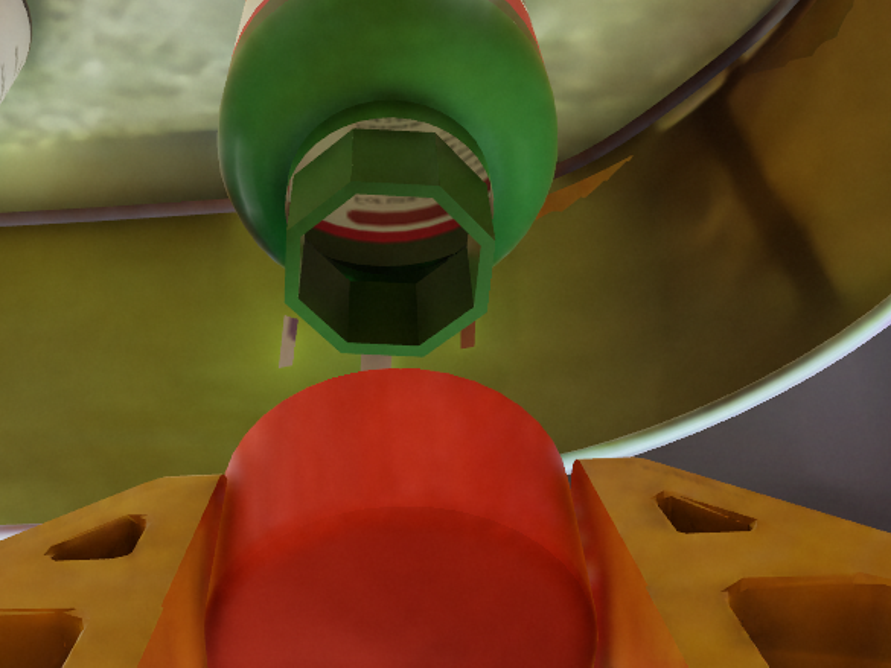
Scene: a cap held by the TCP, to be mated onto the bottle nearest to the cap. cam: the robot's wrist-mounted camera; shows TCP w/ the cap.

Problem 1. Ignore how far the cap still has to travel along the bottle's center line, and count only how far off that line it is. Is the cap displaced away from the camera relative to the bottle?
Yes
